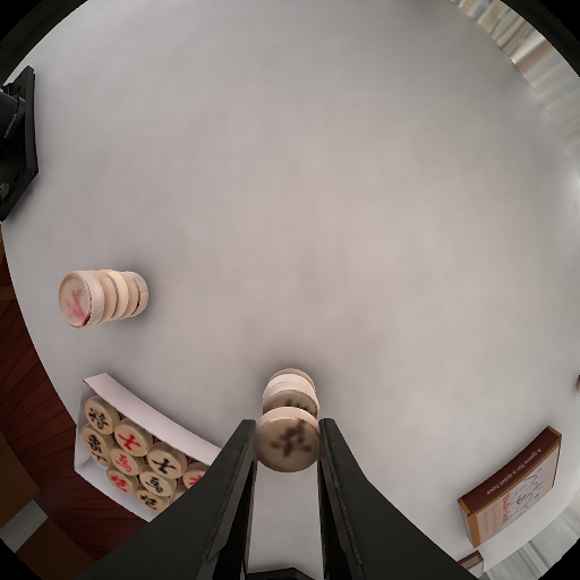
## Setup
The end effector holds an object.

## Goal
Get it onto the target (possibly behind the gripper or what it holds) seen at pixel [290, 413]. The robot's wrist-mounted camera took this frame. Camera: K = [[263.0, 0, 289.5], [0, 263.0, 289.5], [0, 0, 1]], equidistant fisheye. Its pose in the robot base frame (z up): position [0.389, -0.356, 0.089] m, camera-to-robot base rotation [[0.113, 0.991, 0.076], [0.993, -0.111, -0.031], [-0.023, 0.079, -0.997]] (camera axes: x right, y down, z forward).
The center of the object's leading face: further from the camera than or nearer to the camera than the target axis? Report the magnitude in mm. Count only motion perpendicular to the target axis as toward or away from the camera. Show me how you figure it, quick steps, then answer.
Leading end at (287, 434), target at (290, 413)
Gap along the axis ≈ 18.9 mm
Pushed straight on, it lands at (289, 411)
Its miss has a component of 2.8 px nearer to the camera
Scale that way ≈ 1.8 px/mm
Offset = 2.8 / 1.8 = 1.6 mm
Final answer: 1.6 mm nearer
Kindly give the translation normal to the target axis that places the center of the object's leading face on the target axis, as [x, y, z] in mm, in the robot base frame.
[1.6, 0.5, 0.0]
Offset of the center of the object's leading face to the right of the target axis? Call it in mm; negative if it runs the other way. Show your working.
Leading end at (287, 434), target at (290, 413)
Gap along the axis ≈ 18.9 mm
Pushed straight on, it lands at (289, 411)
Its miss has a component of 1.6 px to the left
Scale that way ≈ 2.19 px/mm
Offset = 1.6 / 2.19 = 0.7 mm
Final answer: -0.7
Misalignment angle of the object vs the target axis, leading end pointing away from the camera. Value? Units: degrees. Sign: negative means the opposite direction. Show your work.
Leading end at (287, 434)
10 mm back along its center line: (287, 447)
If it were straight, that would be at (286, 450)
The difference has a component of 2.8 px nearer to the camera
At about 2.04 px/mm, that's 2.8 / 2.04 = 1.4 mm
Its tail end leans asin(1.4 / 10) = 8° that way, so its leading end points further from the camera
Final answer: 8
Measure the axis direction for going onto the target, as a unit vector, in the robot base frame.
[0.00, 0.00, -1.00]
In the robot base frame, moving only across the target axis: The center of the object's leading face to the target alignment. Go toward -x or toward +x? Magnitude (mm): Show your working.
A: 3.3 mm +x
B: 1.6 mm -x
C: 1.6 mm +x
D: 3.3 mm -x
Move to the right ≈ 0.7 mm, along [0.15, 0.99, 0.00]
Move further from the camera ≈ 1.5 mm, along [0.99, -0.15, 0.00]
x: 0.7 × 0.15 + 1.5 × 0.99 = 1.6 mm
Final answer: C
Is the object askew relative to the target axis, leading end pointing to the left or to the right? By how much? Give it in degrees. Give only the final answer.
0°
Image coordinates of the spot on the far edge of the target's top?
(289, 435)
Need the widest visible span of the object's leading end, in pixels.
66
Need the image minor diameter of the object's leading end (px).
55
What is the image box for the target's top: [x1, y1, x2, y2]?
[262, 389, 318, 435]
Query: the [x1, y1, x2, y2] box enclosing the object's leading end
[254, 405, 320, 460]
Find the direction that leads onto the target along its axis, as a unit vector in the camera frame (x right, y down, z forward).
[0.02, -0.08, 1.00]
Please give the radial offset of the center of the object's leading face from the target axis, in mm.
1.7
